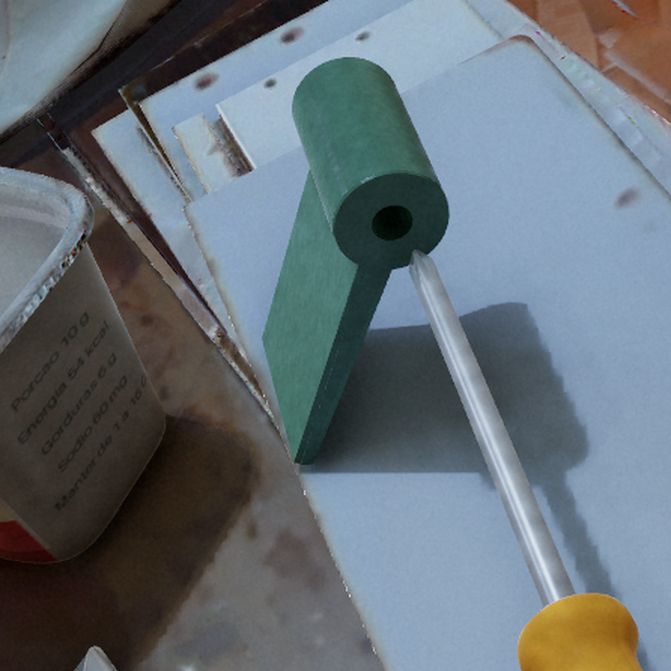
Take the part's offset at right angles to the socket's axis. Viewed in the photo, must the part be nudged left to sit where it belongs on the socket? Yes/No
Yes
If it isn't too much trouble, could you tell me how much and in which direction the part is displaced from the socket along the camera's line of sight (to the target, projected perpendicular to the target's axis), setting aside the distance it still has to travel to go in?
4.9 mm away from the camera
